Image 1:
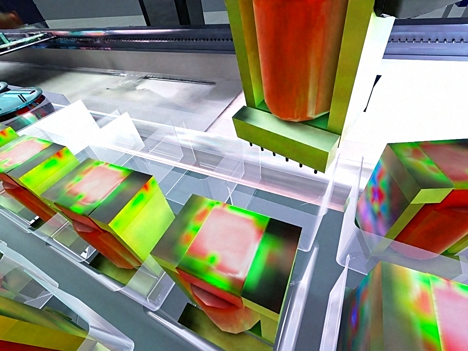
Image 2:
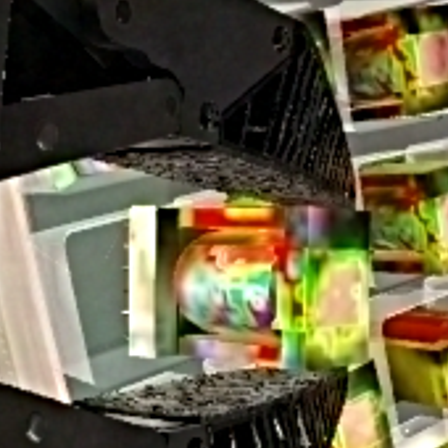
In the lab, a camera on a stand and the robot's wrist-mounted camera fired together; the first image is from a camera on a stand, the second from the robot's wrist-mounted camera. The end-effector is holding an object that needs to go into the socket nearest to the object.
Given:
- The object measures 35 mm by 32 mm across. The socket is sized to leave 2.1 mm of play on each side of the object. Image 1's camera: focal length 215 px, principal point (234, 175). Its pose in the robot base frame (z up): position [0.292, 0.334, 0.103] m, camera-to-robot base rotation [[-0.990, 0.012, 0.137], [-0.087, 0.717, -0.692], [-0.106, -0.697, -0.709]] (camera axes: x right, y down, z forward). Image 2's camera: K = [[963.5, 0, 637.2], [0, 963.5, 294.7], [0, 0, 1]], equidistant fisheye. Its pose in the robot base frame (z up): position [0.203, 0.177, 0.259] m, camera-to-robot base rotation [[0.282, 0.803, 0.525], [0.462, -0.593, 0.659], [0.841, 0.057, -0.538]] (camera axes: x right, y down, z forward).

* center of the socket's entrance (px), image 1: (285, 165)
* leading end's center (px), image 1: (303, 130)
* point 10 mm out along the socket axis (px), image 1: (286, 147)
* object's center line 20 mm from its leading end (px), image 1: (305, 79)
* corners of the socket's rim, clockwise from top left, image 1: (259, 131), (342, 147), (325, 218), (222, 185)
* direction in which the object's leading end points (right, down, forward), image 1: [0.22, 0.58, 0.79]
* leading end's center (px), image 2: (173, 278)
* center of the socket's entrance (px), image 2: (147, 293)
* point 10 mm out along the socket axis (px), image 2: (165, 296)
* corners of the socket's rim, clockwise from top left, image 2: (61, 232), (198, 198), (225, 347), (96, 395)
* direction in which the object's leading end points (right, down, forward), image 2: [-0.93, -0.04, 0.38]
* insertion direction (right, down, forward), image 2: [-0.84, -0.06, 0.54]
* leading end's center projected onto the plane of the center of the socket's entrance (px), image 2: (138, 275)
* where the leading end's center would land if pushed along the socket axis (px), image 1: (297, 166)

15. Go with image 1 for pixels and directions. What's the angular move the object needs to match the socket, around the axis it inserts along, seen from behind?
14 degrees counterclockwise

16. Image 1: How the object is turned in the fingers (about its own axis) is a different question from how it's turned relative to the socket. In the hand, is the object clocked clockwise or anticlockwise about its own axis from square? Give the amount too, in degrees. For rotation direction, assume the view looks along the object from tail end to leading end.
2° anticlockwise

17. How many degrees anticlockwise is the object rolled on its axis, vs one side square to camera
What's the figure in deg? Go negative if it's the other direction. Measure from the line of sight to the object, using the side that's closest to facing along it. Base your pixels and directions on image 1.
-27

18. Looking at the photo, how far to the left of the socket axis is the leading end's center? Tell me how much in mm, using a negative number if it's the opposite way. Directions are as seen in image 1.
-5.2

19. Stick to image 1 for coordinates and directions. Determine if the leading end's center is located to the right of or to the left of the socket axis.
right

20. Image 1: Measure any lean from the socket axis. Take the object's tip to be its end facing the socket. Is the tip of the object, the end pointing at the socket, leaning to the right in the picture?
Yes

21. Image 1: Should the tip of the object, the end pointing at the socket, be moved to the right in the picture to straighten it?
No

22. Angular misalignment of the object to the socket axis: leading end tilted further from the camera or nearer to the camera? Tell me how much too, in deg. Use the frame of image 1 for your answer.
10° further

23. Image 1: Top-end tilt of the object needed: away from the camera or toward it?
The top end needs tilting 10° away from the camera.

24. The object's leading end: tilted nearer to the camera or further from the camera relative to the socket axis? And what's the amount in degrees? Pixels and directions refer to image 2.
10° nearer

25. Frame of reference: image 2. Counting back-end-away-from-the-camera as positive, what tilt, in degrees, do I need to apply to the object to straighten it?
-10 degrees
